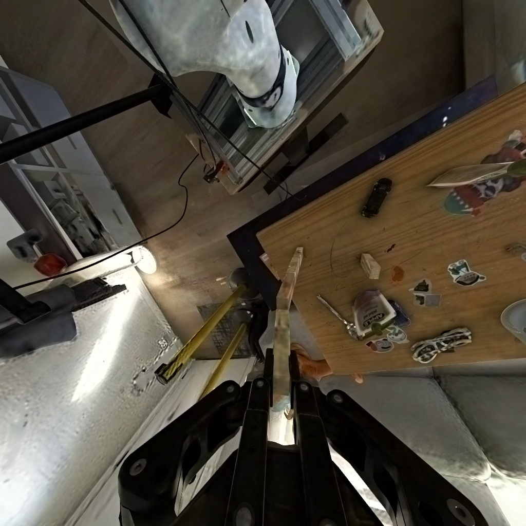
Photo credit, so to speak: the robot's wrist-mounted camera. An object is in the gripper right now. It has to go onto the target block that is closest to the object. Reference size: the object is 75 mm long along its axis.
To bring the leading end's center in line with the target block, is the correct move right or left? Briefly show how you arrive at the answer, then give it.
Leading end at (281, 317), target block at (282, 306)
Gap along the axis ≈ 19.1 mm
Pushed straight on, it lands at (284, 308)
Its miss has a component of 3.0 px right
Scale that way ≈ 0.79 px/mm
Offset = 3.0 / 0.79 = 3.8 mm
So: Left

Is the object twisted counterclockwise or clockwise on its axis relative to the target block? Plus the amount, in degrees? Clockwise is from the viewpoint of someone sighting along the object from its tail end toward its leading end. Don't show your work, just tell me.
3° clockwise

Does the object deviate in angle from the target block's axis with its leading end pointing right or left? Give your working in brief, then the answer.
Leading end at (281, 317)
50 mm back along its center line: (281, 356)
If it were straight, that would be at (271, 353)
The difference has a component of 10.4 px right
At about 1.12 px/mm, that's 10.4 / 1.12 = 9.3 mm
Its tail end leans asin(9.3 / 50) = 11° that way, so its leading end points left
So: Left
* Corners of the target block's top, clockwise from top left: (276, 297), (288, 298), (287, 314), (276, 313)
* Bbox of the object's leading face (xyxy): [275, 308, 288, 326]
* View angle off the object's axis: 42°
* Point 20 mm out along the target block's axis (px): (278, 316)
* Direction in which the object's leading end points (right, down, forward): [0.11, -0.41, 0.91]
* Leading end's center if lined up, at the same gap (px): (279, 315)
